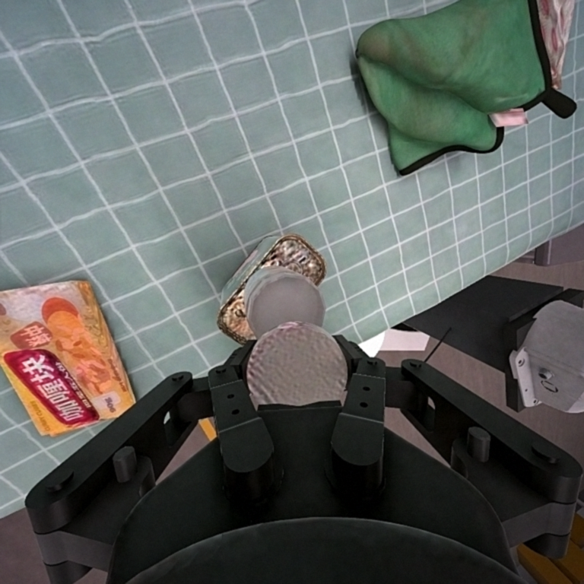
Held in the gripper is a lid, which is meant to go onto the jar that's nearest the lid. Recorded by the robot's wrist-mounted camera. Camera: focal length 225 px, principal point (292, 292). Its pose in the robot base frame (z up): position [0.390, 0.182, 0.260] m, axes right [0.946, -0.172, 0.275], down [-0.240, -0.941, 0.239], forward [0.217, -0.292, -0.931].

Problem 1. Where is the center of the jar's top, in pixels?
(288, 313)
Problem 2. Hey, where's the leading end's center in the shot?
(296, 366)
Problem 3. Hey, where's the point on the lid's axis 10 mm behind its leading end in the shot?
(297, 375)
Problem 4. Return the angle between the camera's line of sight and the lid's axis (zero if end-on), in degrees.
29 deg
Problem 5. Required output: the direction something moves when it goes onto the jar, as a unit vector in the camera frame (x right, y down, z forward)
[-0.27, -0.24, 0.93]
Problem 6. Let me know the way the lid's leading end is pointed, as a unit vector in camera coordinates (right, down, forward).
[-0.01, -0.18, 0.98]
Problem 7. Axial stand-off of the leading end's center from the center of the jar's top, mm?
13 mm
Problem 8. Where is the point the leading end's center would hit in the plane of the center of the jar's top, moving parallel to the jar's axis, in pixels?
(290, 354)
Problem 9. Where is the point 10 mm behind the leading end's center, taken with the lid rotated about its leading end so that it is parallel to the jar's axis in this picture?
(302, 376)
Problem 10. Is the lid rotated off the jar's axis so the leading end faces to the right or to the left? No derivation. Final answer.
right
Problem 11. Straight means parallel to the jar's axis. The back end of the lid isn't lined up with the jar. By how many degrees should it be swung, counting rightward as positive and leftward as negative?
+15°
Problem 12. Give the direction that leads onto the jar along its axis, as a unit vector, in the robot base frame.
[0.00, 0.00, -1.00]
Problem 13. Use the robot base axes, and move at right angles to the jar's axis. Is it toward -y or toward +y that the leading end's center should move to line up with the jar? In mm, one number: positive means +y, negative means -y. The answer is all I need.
27
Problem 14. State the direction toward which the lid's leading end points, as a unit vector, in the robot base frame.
[0.25, -0.11, -0.96]
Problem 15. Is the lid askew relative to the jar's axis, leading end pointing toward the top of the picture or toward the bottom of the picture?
down
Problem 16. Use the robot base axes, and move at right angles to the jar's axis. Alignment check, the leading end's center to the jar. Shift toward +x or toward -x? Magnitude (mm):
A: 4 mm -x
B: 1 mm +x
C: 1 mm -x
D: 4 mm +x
D
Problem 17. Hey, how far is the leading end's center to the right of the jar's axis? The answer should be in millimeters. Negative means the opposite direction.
1
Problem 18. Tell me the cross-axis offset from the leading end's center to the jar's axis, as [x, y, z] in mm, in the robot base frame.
[4.0, 27.4, 0.0]
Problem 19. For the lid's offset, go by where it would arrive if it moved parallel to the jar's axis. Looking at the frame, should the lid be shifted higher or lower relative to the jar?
Higher
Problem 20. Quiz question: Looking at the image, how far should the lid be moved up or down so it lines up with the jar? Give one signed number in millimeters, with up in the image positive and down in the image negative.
+28 mm
